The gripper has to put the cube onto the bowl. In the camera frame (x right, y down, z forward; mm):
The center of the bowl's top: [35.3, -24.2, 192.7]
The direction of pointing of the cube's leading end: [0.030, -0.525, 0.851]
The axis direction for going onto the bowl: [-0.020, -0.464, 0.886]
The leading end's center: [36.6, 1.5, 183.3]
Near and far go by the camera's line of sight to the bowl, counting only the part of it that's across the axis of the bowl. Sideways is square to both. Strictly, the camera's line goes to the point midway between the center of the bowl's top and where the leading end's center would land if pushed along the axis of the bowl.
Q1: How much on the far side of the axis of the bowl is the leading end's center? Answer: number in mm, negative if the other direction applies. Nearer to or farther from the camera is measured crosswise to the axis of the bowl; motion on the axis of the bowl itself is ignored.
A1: 17
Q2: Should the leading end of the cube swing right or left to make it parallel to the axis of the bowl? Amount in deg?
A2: 4° left
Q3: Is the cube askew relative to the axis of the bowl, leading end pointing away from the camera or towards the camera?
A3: towards
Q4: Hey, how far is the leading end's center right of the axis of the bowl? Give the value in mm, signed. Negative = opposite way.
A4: -8
